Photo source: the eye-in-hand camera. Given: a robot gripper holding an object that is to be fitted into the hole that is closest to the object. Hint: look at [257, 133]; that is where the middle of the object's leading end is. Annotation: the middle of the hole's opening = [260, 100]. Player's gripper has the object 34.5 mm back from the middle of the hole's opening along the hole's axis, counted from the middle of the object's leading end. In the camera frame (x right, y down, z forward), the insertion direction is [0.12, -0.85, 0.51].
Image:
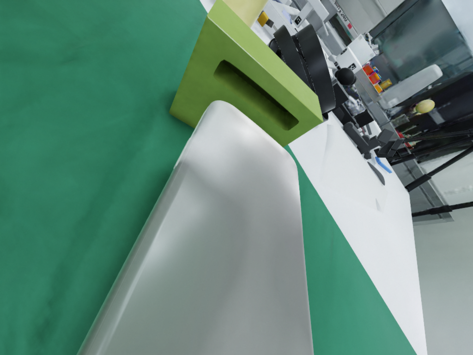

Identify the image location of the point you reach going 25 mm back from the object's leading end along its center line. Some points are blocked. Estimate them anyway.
[254, 160]

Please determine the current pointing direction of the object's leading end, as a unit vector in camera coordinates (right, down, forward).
[0.15, -0.78, 0.61]

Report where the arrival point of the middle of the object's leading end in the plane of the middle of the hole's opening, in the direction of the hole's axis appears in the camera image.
[259, 102]

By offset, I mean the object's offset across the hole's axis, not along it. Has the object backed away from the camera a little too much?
Yes

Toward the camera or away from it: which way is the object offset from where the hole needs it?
Away

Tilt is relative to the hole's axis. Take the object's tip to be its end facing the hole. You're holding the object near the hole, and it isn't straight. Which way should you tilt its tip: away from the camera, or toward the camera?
toward

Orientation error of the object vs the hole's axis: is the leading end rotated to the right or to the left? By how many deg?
1° right
